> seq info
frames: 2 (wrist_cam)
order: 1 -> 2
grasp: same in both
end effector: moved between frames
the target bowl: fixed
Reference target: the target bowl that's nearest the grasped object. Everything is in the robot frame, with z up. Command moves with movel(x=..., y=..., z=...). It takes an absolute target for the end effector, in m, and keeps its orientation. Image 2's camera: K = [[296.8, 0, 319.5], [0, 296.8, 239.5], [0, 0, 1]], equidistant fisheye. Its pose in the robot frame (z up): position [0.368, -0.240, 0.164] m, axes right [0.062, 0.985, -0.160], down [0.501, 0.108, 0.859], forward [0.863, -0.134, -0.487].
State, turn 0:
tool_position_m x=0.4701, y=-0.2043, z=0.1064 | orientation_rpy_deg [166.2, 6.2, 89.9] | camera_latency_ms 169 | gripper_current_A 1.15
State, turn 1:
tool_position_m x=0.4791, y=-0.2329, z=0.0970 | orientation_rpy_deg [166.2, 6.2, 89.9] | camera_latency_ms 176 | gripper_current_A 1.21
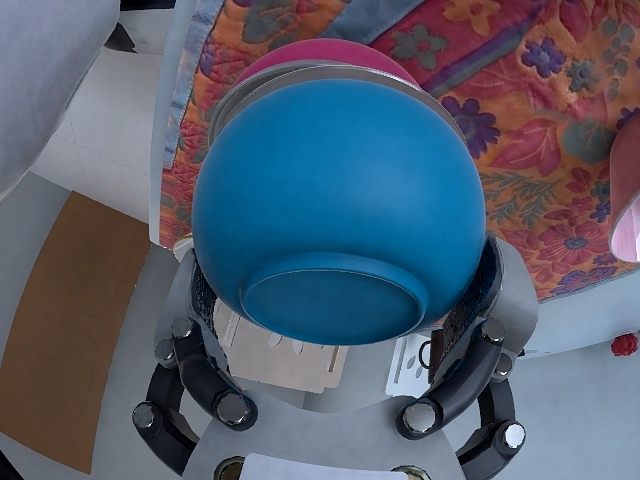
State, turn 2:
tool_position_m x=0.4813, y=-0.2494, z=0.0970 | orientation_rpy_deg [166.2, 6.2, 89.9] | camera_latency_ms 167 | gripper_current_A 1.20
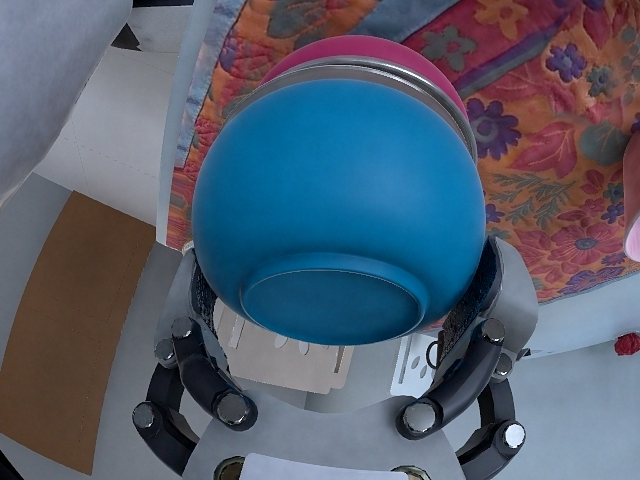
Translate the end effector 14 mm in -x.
movel(x=0.4673, y=-0.2494, z=0.0970)
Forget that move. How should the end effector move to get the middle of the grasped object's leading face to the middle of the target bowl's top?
movel(x=0.4823, y=-0.2446, z=0.0832)
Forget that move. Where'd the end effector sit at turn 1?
x=0.4791, y=-0.2329, z=0.0970
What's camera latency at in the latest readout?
167 ms
